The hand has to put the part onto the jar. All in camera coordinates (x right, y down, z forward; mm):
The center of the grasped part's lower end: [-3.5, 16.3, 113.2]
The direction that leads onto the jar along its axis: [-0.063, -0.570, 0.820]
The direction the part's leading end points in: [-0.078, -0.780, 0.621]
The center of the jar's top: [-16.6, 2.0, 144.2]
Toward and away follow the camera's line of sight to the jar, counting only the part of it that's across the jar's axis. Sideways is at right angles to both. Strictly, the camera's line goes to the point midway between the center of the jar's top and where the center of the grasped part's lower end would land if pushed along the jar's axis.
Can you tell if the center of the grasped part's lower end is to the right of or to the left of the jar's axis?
right
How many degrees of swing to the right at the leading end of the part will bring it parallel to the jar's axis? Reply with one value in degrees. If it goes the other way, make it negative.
2
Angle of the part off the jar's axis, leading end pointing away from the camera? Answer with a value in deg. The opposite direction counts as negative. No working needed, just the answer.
-17
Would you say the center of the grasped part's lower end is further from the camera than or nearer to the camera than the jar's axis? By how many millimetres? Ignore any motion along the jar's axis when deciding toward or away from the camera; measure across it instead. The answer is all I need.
6 mm nearer
